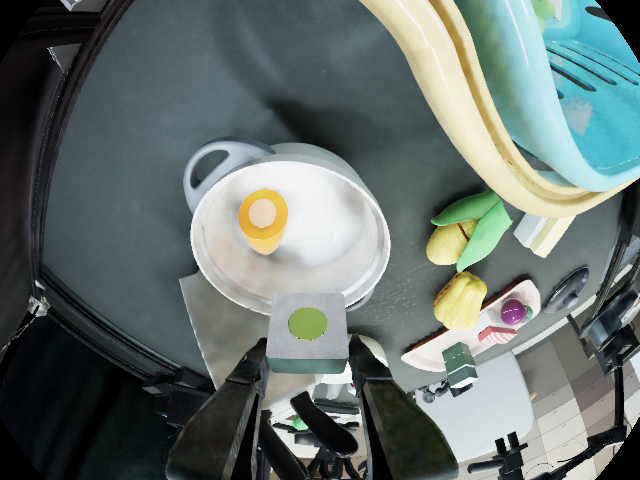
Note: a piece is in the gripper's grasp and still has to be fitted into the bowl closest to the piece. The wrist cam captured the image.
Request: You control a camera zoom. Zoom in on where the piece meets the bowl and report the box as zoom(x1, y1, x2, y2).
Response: zoom(160, 60, 530, 430)
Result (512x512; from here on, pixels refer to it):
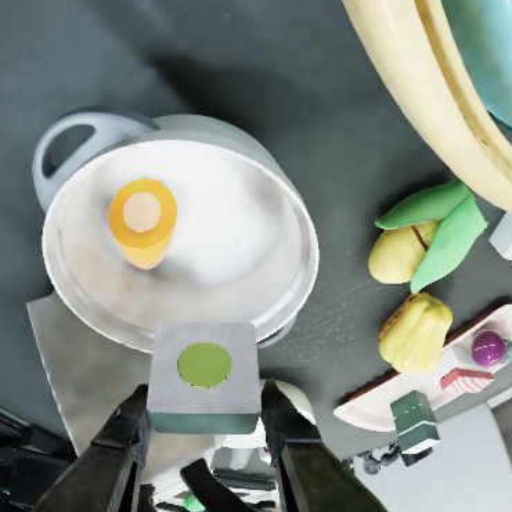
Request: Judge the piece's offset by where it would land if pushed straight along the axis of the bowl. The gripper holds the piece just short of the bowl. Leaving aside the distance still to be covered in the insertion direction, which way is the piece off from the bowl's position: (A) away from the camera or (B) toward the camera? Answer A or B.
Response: A
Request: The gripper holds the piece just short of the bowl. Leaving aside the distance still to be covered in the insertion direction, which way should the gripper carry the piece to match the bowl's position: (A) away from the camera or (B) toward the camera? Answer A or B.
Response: B
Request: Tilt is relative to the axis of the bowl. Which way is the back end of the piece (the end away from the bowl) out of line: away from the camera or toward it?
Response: Away from the camera
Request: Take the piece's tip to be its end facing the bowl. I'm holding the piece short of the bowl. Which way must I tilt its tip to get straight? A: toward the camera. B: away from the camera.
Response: B
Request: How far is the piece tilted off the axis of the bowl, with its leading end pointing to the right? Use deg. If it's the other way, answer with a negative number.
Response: -0.3
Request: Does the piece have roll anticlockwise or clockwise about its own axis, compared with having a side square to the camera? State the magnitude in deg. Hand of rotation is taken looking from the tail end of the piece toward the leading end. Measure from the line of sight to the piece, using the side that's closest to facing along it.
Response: Anticlockwise, 1.4°
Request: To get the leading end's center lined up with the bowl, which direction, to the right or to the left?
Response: Left
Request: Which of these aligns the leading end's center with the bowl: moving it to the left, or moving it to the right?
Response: Left
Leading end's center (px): (205, 337)
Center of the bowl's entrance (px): (177, 276)
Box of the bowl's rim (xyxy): [46, 144, 315, 354]
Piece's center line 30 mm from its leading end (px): (204, 407)
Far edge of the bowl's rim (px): (175, 354)
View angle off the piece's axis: 55.1°
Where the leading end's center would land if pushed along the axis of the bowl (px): (206, 300)
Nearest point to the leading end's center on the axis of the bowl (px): (172, 313)
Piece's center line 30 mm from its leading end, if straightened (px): (204, 405)
